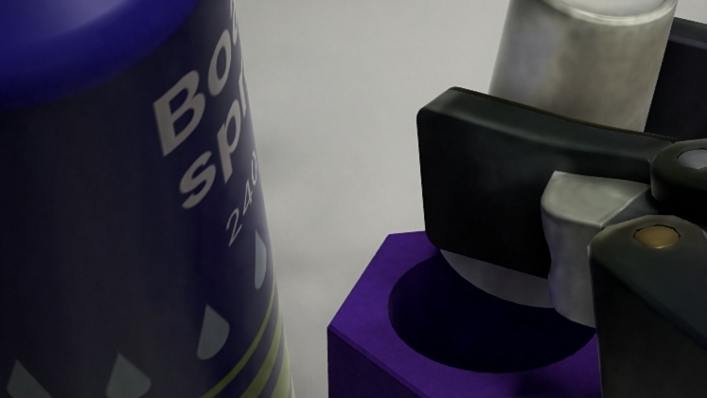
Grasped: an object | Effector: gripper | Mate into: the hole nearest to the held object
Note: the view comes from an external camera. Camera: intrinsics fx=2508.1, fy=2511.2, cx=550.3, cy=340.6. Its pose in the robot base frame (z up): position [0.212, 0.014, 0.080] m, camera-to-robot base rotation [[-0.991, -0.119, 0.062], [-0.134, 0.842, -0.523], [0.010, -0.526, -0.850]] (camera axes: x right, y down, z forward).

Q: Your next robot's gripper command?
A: Tilt the object's rear end 9° to the left and 6° away from the viewer, pivoting on its leading end. Move the object 5.1 mm to the left and 7.8 mm toward the viewer. Then push it straight in.
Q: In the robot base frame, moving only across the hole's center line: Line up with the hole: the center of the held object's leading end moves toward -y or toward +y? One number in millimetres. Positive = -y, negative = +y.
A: -7.8
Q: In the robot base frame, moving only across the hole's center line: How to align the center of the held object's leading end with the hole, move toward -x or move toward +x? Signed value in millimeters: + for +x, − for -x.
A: 4.2
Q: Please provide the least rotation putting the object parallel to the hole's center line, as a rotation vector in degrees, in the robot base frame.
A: [5, 9, 3]
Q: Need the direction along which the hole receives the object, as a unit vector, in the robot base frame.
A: [-0.02, 0.36, -0.93]
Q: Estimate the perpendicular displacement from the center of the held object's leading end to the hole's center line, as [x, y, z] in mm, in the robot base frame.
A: [4.2, 7.8, 2.9]
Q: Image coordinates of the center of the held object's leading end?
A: [533, 240]
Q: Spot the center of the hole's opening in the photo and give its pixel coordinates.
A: [495, 307]
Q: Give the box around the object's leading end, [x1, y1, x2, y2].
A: [432, 174, 632, 309]
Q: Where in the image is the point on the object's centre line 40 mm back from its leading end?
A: [589, 13]
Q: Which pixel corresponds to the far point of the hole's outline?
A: [497, 245]
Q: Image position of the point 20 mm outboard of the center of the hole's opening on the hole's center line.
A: [498, 188]
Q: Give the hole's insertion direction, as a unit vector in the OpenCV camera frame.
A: [-0.04, 0.80, 0.60]
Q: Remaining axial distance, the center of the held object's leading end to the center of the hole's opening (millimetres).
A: 6.3 mm
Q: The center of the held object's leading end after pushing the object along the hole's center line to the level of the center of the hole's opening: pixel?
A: [532, 276]
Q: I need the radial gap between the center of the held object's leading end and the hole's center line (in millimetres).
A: 9.3 mm
